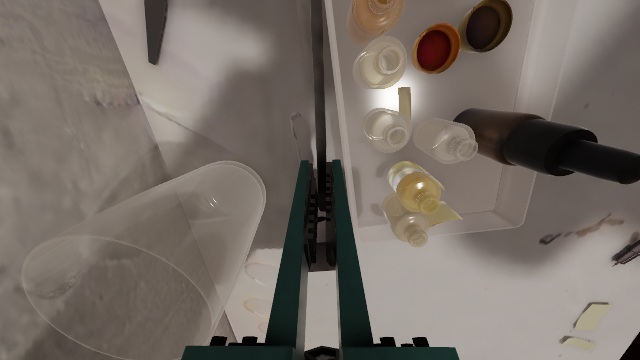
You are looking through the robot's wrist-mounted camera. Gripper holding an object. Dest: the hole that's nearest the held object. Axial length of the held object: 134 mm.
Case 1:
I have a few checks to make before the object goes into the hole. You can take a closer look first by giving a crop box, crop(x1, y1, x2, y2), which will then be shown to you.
crop(260, 160, 360, 260)
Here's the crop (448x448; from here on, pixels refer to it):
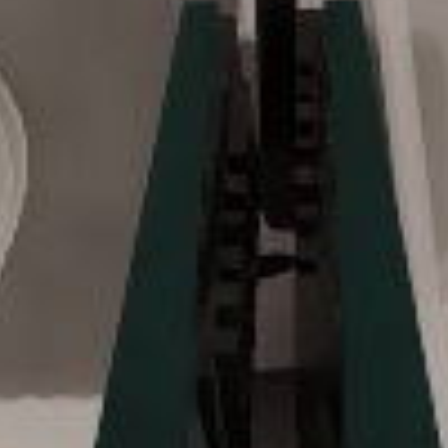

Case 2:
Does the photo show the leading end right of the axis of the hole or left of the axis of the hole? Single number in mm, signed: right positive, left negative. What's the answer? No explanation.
4.0

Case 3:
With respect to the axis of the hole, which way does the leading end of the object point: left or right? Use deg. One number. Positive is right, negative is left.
-7

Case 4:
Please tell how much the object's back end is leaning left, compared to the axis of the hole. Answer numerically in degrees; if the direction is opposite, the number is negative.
-7
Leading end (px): (284, 229)
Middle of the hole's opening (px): (262, 266)
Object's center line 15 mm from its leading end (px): (281, 130)
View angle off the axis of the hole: 57 degrees
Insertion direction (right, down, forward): [0.15, 0.91, 0.38]
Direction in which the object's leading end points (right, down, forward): [0.04, 0.92, 0.38]
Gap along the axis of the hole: 6.8 mm
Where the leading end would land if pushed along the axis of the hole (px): (291, 271)
